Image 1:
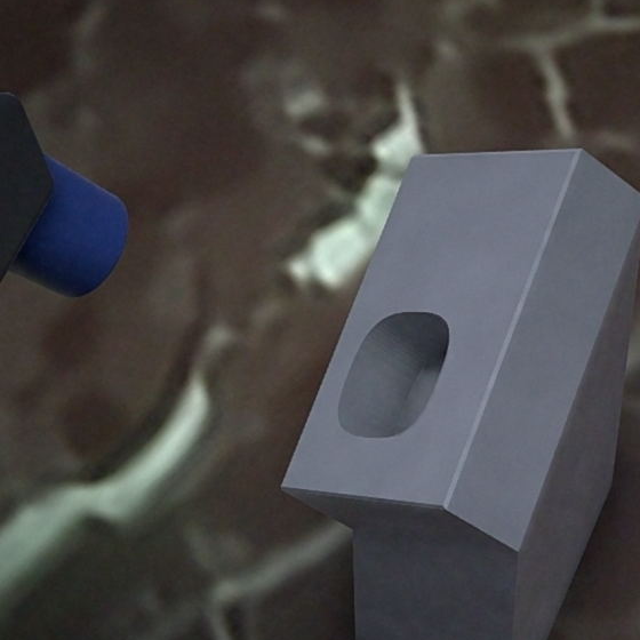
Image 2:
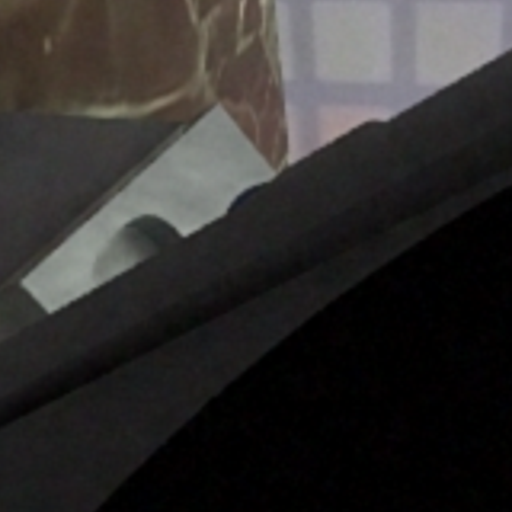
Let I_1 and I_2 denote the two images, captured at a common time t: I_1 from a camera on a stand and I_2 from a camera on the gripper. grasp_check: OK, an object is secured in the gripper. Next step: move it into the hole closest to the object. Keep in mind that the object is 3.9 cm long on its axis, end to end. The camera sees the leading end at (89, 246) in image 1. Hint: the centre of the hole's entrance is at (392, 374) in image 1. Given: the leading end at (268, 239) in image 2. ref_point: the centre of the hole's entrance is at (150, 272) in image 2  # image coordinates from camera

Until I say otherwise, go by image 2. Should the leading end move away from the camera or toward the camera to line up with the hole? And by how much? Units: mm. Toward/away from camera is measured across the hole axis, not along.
Away, 7 mm
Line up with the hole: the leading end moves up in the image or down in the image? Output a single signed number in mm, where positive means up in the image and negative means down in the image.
1
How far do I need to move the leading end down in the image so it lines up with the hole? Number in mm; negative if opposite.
-1
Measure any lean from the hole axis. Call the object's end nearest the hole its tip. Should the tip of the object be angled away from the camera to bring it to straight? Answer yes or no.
no
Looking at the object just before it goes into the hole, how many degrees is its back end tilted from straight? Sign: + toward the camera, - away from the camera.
+2°
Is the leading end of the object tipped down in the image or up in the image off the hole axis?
Up
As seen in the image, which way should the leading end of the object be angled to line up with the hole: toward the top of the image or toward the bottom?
bottom
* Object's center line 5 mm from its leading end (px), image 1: (62, 232)
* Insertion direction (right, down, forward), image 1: [0.63, 0.43, 0.65]
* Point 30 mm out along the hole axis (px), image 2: (221, 250)
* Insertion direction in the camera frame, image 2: [-0.55, 0.24, 0.80]
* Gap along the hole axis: 56 mm
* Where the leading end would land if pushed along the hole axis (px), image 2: (118, 285)
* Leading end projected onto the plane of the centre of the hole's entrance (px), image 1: (366, 412)
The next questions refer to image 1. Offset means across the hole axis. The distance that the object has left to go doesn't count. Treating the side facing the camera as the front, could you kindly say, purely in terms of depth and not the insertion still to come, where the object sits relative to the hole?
Behind it
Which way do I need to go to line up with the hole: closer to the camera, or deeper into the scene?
Closer to the camera.
